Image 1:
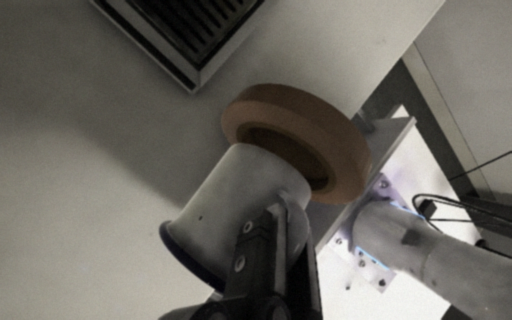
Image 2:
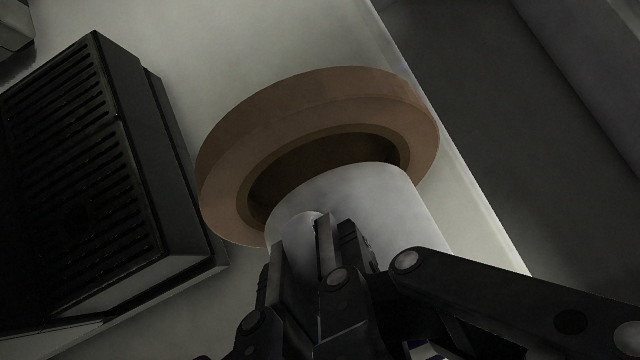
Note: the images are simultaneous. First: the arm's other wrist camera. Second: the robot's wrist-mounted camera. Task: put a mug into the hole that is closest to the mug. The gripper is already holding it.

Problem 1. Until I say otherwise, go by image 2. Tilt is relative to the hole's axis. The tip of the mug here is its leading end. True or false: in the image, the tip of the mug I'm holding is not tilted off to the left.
False
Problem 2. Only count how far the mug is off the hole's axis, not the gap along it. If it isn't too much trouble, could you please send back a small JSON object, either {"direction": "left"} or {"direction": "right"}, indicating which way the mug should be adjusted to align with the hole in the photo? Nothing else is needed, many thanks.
{"direction": "left"}
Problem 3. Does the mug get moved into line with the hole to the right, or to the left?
left
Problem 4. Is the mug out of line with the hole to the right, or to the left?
right
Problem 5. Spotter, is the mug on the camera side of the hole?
No
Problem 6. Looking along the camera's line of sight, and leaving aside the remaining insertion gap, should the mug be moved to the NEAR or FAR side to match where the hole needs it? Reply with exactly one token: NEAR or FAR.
NEAR
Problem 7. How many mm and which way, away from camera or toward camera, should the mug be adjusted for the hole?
8 mm toward the camera.
